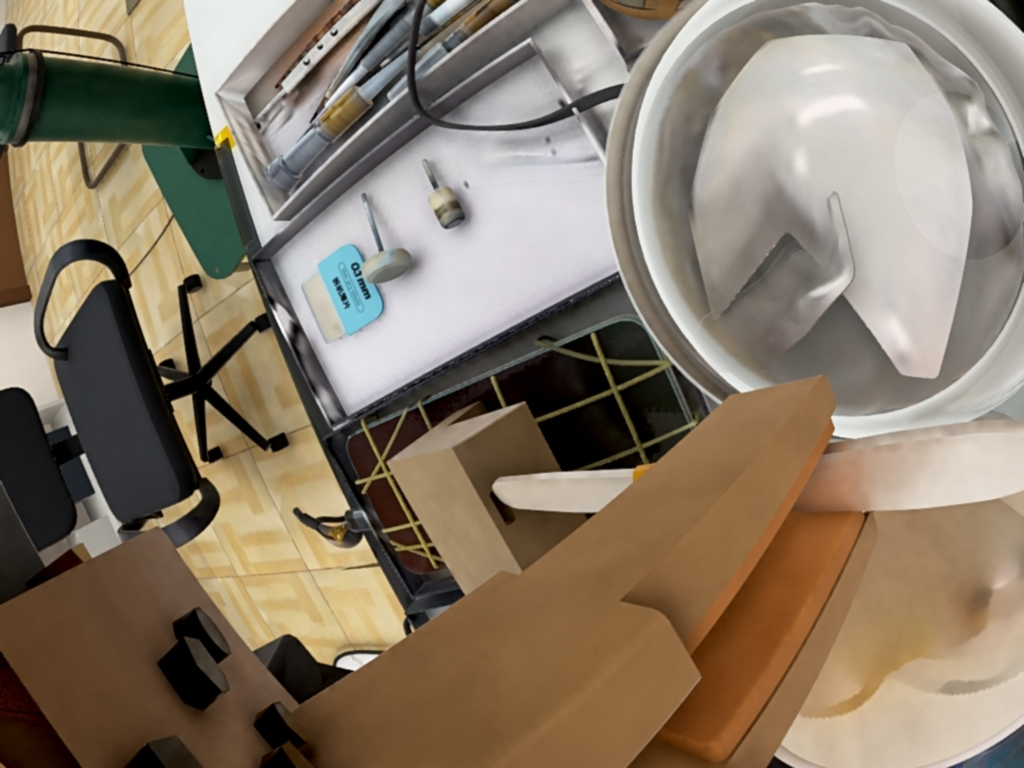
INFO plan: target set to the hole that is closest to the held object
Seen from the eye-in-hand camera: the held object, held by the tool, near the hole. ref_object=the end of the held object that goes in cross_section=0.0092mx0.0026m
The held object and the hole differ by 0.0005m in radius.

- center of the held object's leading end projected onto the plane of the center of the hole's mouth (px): (485, 493)

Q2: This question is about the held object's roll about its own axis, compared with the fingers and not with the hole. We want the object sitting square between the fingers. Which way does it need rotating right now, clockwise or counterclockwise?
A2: It needs rotating clockwise, by 5°.

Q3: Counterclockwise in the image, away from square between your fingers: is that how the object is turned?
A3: Yes

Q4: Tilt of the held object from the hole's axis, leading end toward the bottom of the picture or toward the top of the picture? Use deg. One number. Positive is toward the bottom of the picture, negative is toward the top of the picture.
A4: -1
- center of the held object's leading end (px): (499, 492)

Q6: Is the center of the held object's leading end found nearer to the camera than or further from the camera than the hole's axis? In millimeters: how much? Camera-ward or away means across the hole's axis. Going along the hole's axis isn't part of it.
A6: 5 mm nearer
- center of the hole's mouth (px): (503, 506)
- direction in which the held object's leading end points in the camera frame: [-0.47, 0.19, 0.86]

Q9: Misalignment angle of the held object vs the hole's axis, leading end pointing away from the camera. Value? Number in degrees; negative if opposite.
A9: 3

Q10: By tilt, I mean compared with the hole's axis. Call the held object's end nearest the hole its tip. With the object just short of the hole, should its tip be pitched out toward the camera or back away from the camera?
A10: Out toward the camera

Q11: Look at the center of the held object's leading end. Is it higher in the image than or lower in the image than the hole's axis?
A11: higher

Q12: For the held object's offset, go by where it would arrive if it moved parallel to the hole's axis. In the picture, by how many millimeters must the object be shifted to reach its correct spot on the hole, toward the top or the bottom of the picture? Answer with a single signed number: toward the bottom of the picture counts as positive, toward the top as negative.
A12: +4 mm

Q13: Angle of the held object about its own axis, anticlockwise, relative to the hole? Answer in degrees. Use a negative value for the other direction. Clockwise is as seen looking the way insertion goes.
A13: 9
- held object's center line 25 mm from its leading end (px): (557, 491)
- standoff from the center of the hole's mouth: 7 mm
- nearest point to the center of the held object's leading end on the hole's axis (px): (517, 506)
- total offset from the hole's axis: 6 mm
